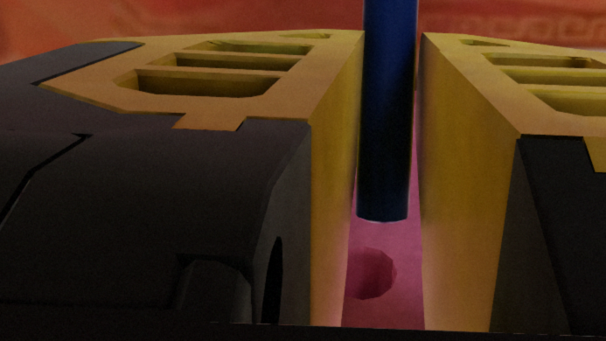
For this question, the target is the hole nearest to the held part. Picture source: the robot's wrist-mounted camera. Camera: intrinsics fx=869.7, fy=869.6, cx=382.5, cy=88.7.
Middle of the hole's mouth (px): [363, 272]
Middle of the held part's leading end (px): [381, 218]
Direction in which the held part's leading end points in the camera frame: [-0.04, 0.99, 0.11]
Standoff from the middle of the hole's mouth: 24 mm
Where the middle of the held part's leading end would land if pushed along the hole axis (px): [376, 332]
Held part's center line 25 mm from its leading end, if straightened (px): [388, 64]

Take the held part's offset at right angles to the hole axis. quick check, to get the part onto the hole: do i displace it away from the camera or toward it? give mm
away from the camera, 11 mm

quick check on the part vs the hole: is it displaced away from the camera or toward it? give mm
toward the camera, 11 mm

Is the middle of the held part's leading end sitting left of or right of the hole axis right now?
Right

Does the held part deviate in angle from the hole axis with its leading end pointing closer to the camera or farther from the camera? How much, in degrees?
Closer, 33°
